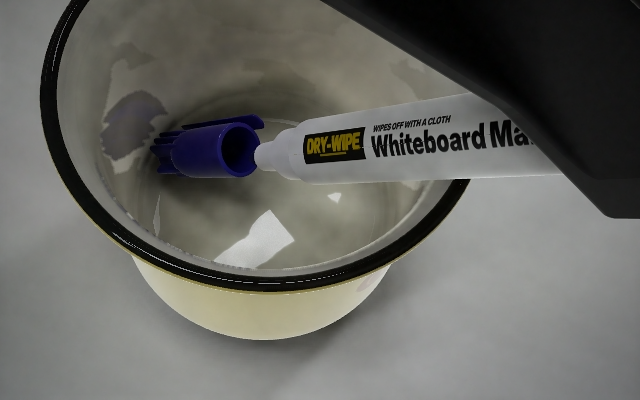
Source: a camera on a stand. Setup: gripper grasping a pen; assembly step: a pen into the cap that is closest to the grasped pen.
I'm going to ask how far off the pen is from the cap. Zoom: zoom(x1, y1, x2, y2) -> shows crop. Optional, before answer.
zoom(200, 60, 400, 260)
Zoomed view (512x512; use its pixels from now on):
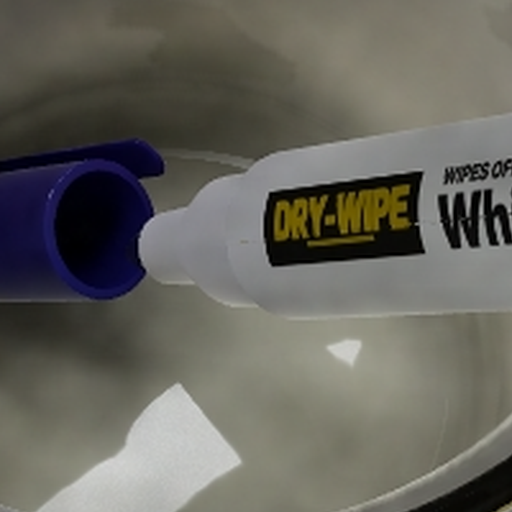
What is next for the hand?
Tilt the pen's rear end 7° away from the viewer, pivoting on its leading end. Shift the pen 2.6 mm toward the top of the picture and 5.5 mm away from the viewer. Then guide it straight in.
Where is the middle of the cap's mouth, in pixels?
[103, 229]
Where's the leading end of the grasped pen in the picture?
[130, 252]
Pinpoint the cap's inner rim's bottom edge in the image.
[108, 289]
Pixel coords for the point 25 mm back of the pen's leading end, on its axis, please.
[272, 237]
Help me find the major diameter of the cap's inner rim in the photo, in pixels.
119
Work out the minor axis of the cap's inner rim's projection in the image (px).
94
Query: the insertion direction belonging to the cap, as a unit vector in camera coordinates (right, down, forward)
[-0.70, -0.01, 0.72]
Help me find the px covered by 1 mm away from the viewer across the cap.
7.2
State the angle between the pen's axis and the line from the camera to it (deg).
31
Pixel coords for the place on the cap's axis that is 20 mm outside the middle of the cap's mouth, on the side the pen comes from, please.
[222, 220]
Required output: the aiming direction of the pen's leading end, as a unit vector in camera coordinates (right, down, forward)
[-0.61, 0.00, 0.80]
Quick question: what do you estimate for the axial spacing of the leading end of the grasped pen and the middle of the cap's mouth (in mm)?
11.5
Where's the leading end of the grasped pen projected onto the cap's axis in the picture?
[169, 224]
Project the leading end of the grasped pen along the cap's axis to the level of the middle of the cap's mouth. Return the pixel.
[65, 256]
